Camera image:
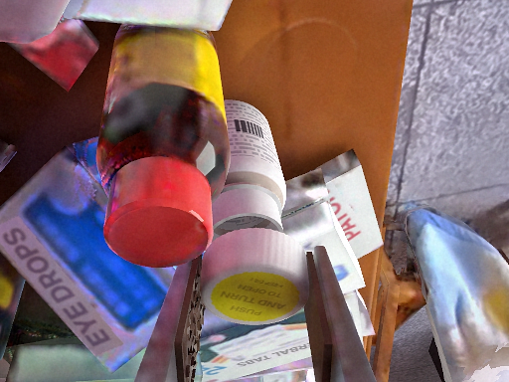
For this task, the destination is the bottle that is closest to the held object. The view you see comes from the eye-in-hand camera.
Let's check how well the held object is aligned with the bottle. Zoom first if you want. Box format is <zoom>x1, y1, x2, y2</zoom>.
<zoom>190, 150, 380, 340</zoom>
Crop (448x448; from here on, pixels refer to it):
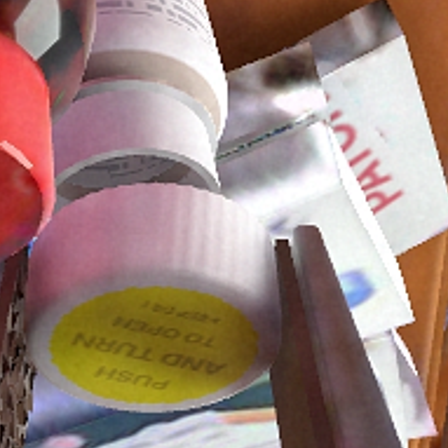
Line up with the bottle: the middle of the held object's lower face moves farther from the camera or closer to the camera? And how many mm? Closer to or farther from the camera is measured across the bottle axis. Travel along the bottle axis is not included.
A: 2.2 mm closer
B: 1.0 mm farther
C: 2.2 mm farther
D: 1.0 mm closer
C
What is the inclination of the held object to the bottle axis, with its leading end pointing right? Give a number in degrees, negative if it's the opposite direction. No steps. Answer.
7
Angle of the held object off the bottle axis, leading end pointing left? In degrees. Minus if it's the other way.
-7
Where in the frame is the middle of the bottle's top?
[128, 214]
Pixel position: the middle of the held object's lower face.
[152, 264]
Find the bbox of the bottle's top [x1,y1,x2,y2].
[33, 149, 221, 273]
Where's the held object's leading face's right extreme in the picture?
[275, 255]
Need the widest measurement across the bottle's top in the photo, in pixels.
192 px
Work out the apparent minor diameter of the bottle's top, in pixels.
122 px
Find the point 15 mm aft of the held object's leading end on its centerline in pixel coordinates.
[153, 349]
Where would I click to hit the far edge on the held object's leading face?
[163, 333]
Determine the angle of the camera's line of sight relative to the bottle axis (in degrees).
50°
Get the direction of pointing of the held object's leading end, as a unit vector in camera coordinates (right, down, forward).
[-0.01, -0.69, 0.72]
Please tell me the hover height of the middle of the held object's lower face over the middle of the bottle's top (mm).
12.3 mm
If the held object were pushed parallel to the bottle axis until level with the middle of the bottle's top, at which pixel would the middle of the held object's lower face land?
[141, 203]
